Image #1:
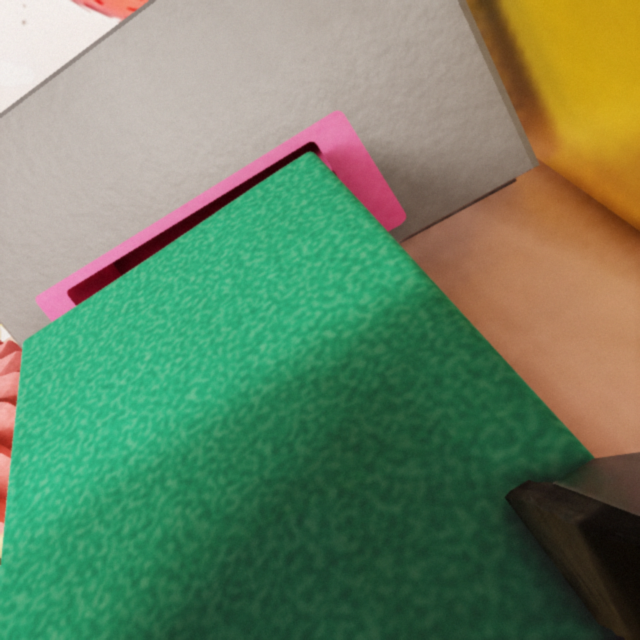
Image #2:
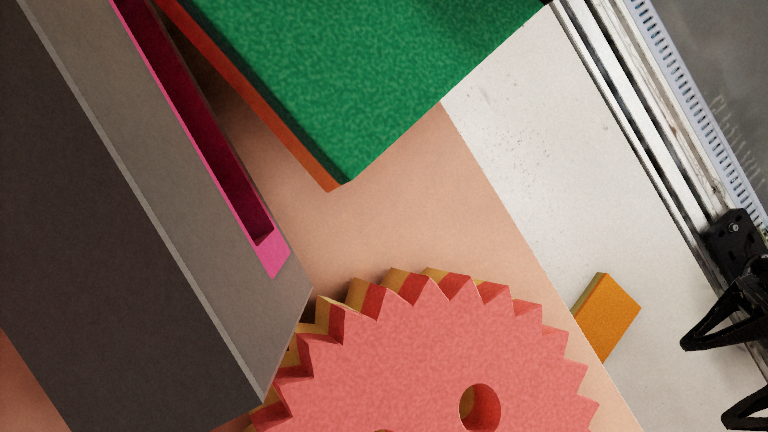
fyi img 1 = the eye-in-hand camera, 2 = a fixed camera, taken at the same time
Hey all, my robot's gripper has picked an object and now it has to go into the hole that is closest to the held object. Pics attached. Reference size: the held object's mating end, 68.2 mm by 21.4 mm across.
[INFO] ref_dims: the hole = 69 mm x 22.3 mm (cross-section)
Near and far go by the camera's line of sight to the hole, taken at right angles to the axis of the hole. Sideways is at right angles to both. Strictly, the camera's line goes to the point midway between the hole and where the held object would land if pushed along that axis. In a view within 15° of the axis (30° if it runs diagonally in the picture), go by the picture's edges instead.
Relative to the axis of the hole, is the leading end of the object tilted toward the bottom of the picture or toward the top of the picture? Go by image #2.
Down
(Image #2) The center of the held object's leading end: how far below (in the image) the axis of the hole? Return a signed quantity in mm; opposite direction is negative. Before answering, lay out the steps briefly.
Leading end at [240, 82], hole at [194, 112]
Gap along the axis ≈ 13.3 mm
Pushed straight in, it lands at [192, 109]
Its miss has a component of 3.4 px toward the top of the picture
Scale that way ≈ 4.46 px/mm
Offset = 3.4 / 4.46 = 0.8 mm
=> -0.8
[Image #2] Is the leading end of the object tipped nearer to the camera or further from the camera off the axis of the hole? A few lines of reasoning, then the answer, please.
If it were straight, the object would be seen about 80° from end-on
It's seen about 107° from end-on
Its tail end leans 107 - 80 = 27° further from the camera, so its leading end points nearer to the camera
=> Nearer
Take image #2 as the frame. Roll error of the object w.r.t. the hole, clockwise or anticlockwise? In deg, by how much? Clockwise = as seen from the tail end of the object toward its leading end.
Clockwise, 1 deg
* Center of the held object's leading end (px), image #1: [198, 278]
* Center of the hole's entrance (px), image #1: [211, 261]
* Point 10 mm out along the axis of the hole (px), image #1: [199, 274]
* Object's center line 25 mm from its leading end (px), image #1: [223, 355]
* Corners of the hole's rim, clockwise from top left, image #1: [65, 291], [316, 134], [369, 228], [123, 366]
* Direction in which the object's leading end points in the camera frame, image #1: [-0.33, -0.58, 0.74]
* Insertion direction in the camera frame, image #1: [0.07, -0.37, 0.93]
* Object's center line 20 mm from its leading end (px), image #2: [302, 36]
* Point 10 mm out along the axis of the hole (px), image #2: [230, 91]
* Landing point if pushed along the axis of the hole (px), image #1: [214, 260]
